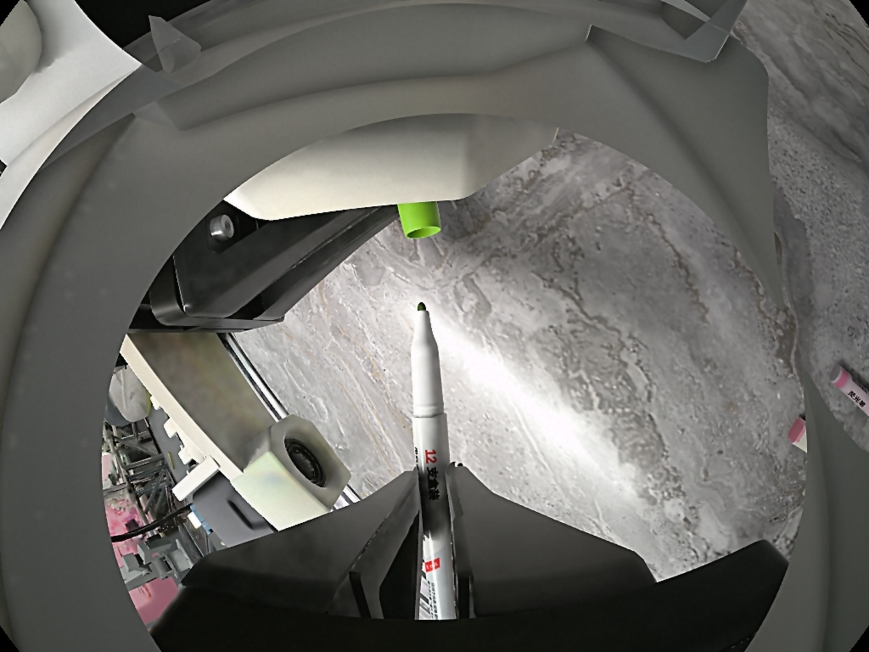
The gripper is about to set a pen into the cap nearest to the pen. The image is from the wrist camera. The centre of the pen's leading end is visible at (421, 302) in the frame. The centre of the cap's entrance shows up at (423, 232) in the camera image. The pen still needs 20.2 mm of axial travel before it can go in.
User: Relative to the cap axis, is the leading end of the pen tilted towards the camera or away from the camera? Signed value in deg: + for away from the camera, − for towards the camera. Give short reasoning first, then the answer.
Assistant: Leading end at (421, 302)
50 mm back along its center line: (433, 473)
If it were straight, that would be at (454, 466)
The difference has a component of 4.6 px towards the camera
At about 1.21 px/mm, that's 4.6 / 1.21 = 3.8 mm
Its rear end leans asin(3.8 / 50) = 4° that way, so its leading end points away from the camera
Final answer: +4
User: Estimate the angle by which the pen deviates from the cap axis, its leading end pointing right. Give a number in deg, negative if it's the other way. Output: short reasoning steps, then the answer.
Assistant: Leading end at (421, 302)
50 mm back along its center line: (433, 473)
If it were straight, that would be at (454, 466)
The difference has a component of 21.4 px left
At about 3.38 px/mm, that's 21.4 / 3.38 = 6.3 mm
Its rear end leans asin(6.3 / 50) = 7° that way, so its leading end points right
Final answer: +7
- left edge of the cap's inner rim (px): (407, 236)
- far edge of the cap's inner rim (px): (423, 236)
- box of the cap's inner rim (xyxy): [407, 227, 438, 237]
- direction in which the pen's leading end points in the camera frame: [-0.07, -0.99, 0.10]
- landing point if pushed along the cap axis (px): (408, 235)
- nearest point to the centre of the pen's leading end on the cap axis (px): (436, 299)
